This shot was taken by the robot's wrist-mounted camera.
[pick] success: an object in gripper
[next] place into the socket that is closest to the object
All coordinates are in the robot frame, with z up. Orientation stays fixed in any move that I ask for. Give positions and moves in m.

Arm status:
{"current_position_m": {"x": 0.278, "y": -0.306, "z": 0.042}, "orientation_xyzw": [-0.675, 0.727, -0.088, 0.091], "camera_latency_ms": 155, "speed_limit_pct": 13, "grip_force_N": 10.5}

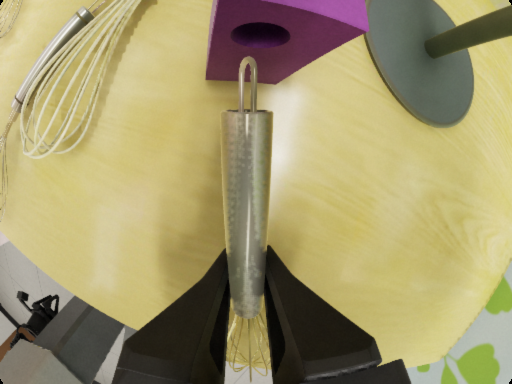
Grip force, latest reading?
10.5 N
